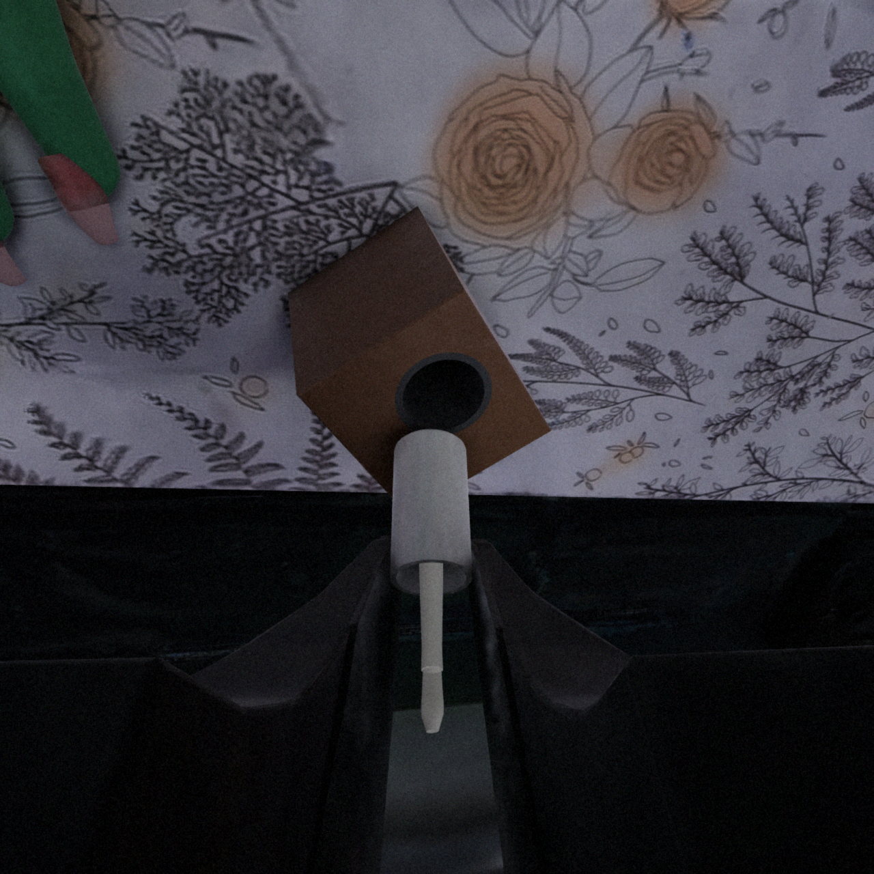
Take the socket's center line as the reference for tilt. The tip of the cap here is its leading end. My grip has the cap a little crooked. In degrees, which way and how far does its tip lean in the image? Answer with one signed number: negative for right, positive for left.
-14°

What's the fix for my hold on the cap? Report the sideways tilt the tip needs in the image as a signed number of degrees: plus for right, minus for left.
-14°

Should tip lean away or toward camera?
away

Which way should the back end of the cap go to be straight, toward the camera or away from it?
Toward the camera, by 12°.

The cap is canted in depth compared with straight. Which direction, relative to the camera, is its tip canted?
Toward the camera

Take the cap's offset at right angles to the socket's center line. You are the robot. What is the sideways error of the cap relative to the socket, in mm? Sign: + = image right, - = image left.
-6.6 mm

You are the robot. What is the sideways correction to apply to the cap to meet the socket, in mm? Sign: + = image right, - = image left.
+6.6 mm

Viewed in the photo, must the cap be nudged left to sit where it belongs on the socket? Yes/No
No

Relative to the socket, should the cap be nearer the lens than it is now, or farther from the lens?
Nearer
